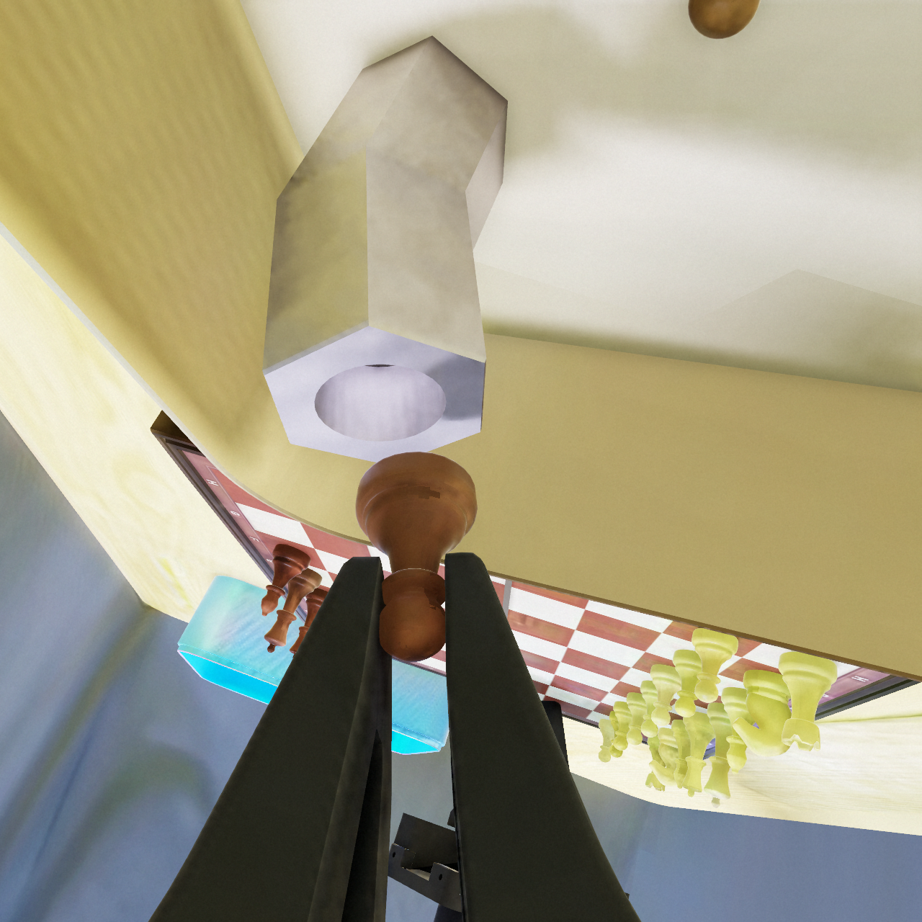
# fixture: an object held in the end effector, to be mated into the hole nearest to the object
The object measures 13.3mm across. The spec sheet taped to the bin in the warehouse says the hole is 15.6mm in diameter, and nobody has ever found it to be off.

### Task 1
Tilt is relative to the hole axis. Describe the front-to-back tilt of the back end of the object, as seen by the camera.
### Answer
Leaning toward the camera
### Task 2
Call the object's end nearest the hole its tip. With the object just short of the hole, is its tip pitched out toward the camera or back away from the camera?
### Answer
Back away from the camera
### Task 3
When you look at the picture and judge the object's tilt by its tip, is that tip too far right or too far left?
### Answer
The tip is too far right.
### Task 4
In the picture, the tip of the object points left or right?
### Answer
right
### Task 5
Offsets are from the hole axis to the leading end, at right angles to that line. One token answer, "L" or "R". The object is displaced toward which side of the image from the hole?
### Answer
R
